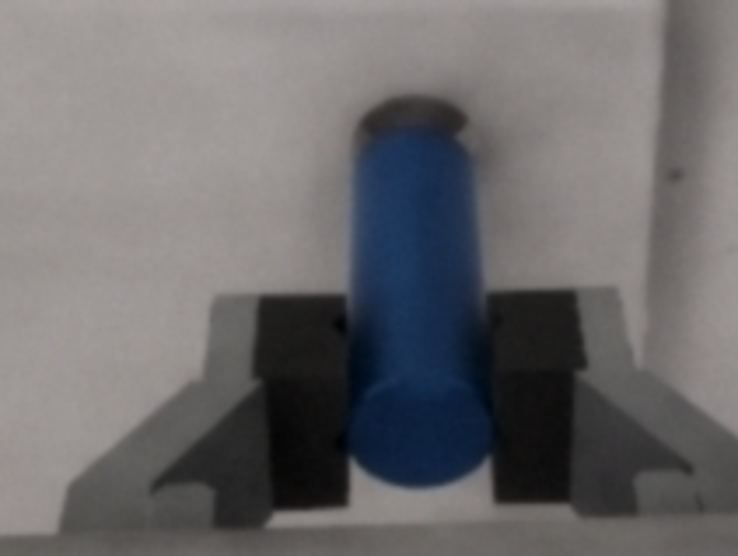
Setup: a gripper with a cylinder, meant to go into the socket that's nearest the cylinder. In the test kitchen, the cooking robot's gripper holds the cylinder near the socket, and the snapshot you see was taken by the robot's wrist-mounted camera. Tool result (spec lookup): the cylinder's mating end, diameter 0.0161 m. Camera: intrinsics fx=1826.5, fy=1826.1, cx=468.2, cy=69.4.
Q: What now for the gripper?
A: It's lined up and straight, so push it straight in.

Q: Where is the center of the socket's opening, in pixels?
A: (414, 151)

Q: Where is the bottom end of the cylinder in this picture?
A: (413, 176)

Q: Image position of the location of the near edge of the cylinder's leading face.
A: (412, 122)

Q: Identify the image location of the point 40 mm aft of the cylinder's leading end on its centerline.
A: (420, 377)

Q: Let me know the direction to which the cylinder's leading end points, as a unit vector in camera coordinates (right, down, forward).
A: [-0.05, -0.50, 0.86]

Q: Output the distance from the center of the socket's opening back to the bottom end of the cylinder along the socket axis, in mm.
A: 6.3 mm

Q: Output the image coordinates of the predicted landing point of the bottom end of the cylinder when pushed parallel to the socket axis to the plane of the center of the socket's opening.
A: (413, 150)

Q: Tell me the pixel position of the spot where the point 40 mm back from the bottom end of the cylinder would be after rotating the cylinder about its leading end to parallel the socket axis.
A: (417, 372)

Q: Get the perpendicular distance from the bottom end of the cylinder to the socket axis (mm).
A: 0.3 mm
